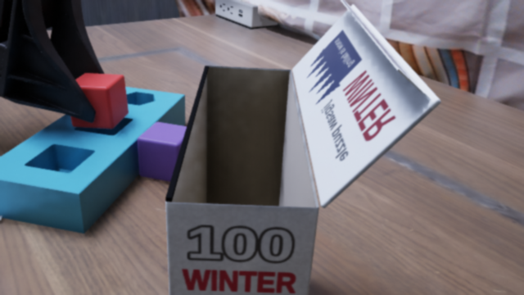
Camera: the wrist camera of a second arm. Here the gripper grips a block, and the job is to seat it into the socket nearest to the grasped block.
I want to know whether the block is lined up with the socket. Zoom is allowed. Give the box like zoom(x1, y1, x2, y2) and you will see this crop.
zoom(30, 50, 150, 170)
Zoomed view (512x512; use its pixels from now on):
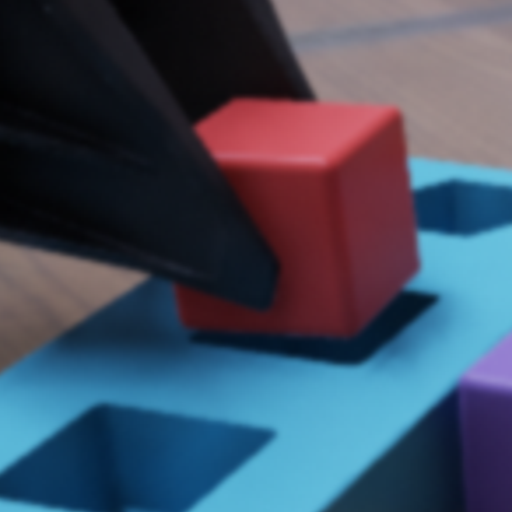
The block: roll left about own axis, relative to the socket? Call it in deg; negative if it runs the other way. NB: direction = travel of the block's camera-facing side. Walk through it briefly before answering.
Across its leading end, its midline runs from (220, 297) to (391, 306)
Matched to the socket, that would run from (224, 294) to (387, 309)
So it's rolled about 5° right
Answer: -5
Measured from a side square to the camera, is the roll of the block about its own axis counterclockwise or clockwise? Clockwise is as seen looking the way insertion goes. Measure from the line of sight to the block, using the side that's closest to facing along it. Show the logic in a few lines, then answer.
Across its leading end, its midline runs from (220, 297) to (391, 306)
Square to the camera, that would run from (211, 313) to (397, 290)
So it's rolled about 27° clockwise
Answer: clockwise
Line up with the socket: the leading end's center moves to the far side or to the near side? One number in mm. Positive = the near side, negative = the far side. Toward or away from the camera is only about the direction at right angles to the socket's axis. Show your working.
Leading end at (305, 301), socket at (317, 317)
Gap along the axis ≈ 3.8 mm
Pushed straight in, it lands at (306, 316)
Its miss has a component of 1.6 px to the far side
Scale that way ≈ 1.76 px/mm
Offset = 1.6 / 1.76 = 0.9 mm
Answer: 0.9
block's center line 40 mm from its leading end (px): (280, 133)
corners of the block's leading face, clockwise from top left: (178, 332), (259, 264), (424, 273), (355, 342)
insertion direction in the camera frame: [-0.05, 0.89, 0.45]
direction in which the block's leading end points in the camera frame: [0.00, 0.90, 0.43]
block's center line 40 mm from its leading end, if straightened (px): (288, 134)
